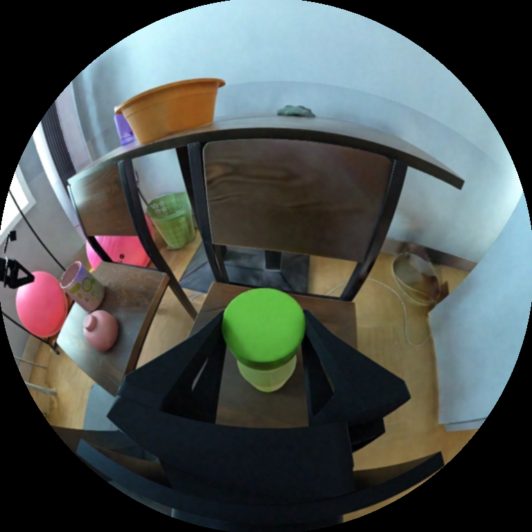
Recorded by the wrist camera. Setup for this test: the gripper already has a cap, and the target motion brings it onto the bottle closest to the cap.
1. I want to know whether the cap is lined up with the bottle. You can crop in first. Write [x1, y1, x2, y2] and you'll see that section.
[220, 260, 350, 390]
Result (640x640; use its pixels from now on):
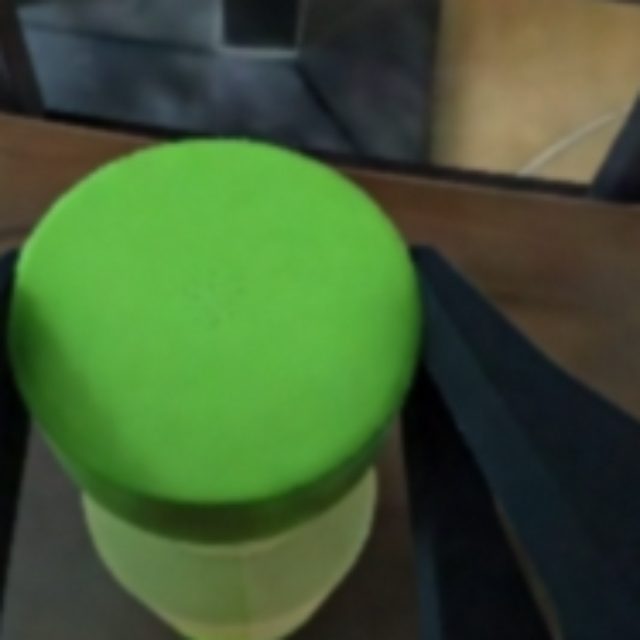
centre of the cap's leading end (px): (217, 373)
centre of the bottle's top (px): (225, 448)
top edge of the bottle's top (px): (225, 352)
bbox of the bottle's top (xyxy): [120, 353, 331, 549]
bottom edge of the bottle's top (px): (225, 550)
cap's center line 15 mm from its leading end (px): (214, 326)
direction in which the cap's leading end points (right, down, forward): [0.02, 0.70, 0.72]
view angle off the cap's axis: 23°
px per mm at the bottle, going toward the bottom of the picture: 4.8

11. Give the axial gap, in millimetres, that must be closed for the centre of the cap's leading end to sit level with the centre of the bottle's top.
Hard to tell from nearly end-on: roughly 46 to 65 mm. A side view would settle it.
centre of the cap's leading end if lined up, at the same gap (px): (214, 341)
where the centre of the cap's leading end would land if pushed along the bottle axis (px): (227, 471)

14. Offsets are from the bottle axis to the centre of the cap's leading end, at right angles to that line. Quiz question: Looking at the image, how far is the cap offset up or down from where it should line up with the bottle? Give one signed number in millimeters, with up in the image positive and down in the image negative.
-5 mm

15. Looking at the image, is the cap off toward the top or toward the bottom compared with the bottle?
It's off toward the bottom of the image.
